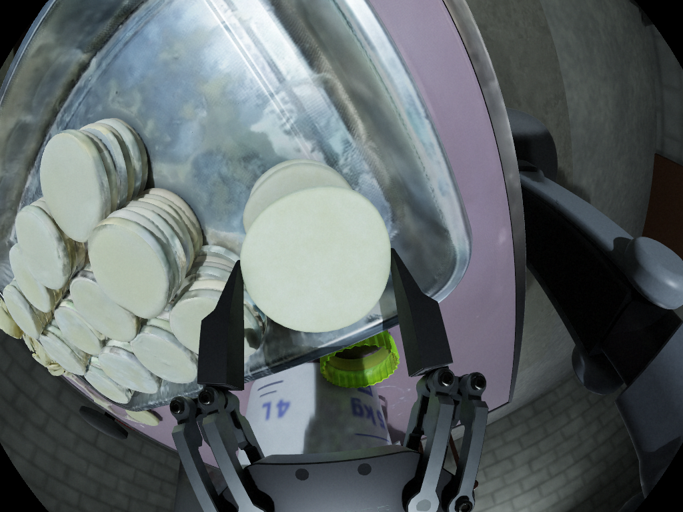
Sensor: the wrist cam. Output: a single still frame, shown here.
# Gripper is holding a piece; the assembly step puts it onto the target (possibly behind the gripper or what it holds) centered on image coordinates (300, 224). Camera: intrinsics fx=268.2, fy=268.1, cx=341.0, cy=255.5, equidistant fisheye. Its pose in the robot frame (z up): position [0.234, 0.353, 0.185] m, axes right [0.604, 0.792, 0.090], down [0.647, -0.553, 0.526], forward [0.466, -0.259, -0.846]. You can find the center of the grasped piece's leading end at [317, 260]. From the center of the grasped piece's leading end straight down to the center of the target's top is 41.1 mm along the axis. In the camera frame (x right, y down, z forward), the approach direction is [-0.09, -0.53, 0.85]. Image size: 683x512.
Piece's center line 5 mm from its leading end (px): [317, 263]
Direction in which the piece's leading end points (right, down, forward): [-0.09, -0.32, 0.94]
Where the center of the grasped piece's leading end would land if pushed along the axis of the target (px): [316, 224]
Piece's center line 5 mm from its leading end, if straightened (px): [317, 266]
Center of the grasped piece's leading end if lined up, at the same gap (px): [297, 260]

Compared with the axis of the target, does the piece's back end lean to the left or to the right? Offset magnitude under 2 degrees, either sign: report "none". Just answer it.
none

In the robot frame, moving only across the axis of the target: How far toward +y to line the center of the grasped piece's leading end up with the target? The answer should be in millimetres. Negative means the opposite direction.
-8

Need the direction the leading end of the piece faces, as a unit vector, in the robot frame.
[0.18, -0.14, -0.97]

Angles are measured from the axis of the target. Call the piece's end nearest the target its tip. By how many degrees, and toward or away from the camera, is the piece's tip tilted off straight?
12.9 degrees, away from the camera.

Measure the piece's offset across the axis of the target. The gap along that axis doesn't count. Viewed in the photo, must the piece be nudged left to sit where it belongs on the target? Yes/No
Yes

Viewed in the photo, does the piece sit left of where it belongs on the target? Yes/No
No
